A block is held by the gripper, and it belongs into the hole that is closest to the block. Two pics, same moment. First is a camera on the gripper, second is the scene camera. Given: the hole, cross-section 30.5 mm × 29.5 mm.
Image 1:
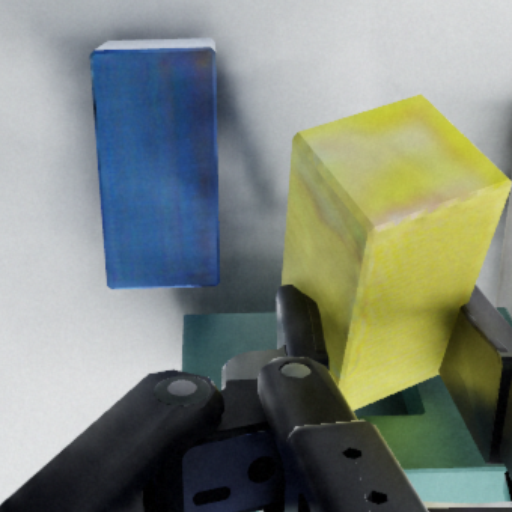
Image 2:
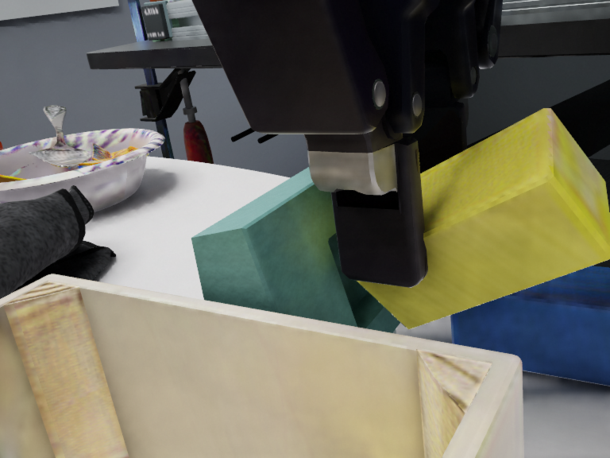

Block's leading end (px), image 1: (358, 349)
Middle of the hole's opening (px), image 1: (347, 371)
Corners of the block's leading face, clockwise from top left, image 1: (276, 326), (379, 287), (444, 373), (334, 420)
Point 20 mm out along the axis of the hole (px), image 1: (354, 304)
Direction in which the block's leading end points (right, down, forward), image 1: [0.01, 0.66, 0.75]
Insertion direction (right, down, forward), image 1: [0.01, 0.83, 0.56]
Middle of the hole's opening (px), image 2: (366, 265)
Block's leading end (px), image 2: (384, 265)
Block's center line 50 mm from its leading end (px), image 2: (544, 194)
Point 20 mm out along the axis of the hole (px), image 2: (428, 257)
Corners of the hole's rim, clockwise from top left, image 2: (327, 239), (373, 202), (400, 287), (360, 335)
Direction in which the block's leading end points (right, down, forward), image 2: [-0.70, 0.38, 0.61]
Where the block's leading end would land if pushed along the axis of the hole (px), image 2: (364, 268)
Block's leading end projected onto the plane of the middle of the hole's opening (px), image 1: (355, 371)
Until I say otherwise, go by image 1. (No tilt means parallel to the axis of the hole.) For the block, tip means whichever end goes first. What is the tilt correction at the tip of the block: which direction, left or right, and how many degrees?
Right, 3°
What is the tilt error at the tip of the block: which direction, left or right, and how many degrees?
Left, 3°
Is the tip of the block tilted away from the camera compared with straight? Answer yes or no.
yes
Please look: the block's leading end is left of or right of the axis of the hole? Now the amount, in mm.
Right, 1.9 mm
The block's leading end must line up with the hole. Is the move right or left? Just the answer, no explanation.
Left
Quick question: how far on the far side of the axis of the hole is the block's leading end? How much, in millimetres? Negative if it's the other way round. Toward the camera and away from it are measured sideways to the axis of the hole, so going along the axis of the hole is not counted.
0.5
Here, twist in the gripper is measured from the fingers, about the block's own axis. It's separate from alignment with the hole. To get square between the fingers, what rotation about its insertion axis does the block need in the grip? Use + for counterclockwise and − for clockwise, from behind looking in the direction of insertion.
-24°
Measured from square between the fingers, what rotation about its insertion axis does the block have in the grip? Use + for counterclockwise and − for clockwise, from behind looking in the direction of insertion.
24°
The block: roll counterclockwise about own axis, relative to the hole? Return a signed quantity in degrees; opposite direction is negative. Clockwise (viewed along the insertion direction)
23
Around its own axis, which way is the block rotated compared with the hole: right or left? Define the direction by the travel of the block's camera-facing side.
Right
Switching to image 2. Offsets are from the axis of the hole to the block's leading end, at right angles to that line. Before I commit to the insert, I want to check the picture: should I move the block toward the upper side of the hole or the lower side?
Move it toward the upper side in the picture.
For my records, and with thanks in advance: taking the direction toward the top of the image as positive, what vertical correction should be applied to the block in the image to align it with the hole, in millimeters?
+0.7 mm
